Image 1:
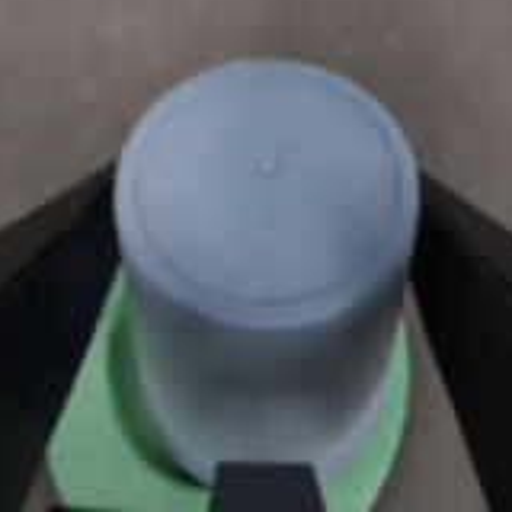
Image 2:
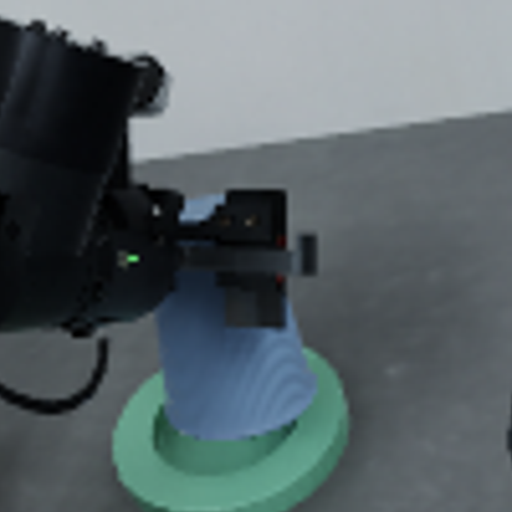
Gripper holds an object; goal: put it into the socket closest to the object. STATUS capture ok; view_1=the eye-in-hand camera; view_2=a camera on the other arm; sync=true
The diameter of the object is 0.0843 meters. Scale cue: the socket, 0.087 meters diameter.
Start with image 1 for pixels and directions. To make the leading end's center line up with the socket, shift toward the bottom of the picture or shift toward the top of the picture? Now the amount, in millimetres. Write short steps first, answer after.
Leading end at [265, 335], socket at [226, 340]
Gap along the axis ≈ 16.5 mm
Pushed straight in, it lands at [265, 338]
Its miss has a component of 1.4 px toward the top of the picture
Scale that way ≈ 3.11 px/mm
Offset = 1.4 / 3.11 = 0.5 mm
So: Down, 0.5 mm

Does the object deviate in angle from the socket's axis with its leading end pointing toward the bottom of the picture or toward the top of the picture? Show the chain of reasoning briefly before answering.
Leading end at [265, 335]
50 mm back along its center line: [265, 279]
If it were straight, that would be at [264, 320]
The difference has a component of 41.7 px toward the top of the picture
At about 4.17 px/mm, that's 41.7 / 4.17 = 10.0 mm
Its back end leans asin(10.0 / 50) = 12° that way, so its leading end points toward the bottom of the picture
So: Down
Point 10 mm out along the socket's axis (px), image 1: [224, 338]
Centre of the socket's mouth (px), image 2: [224, 416]
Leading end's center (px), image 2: [240, 396]
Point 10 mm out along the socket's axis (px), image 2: [219, 403]
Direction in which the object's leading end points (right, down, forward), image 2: [0.22, 0.92, 0.33]
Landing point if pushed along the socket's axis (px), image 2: [248, 418]
